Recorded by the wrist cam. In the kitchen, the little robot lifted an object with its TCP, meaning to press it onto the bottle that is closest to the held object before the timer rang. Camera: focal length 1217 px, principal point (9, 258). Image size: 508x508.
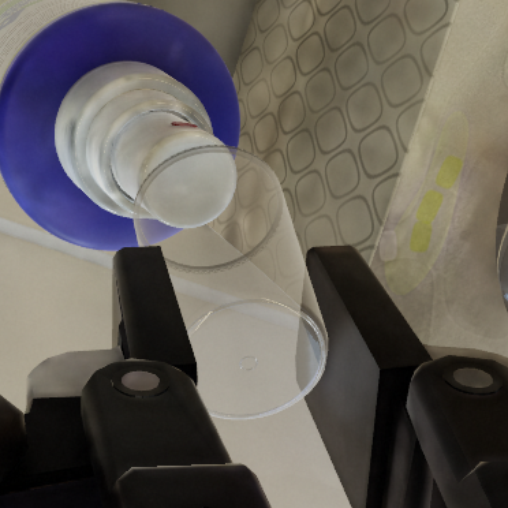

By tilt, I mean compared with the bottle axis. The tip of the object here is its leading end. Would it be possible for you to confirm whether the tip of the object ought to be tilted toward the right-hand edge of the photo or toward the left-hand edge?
It ought to be tilted toward the left-hand edge.

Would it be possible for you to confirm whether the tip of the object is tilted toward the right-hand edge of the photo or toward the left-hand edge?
It is tilted toward the right-hand edge.

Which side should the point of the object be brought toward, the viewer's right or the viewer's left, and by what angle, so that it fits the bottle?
The viewer's left, 6.0°

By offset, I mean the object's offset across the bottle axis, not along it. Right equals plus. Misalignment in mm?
0.8 mm

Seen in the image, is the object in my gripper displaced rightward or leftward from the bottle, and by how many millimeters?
Rightward, 0.8 mm

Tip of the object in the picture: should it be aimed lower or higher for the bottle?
lower

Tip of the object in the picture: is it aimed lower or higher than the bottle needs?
higher

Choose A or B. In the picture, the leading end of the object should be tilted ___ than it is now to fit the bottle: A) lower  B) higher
A

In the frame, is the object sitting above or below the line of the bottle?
Below

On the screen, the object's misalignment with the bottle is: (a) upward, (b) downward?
(b) downward
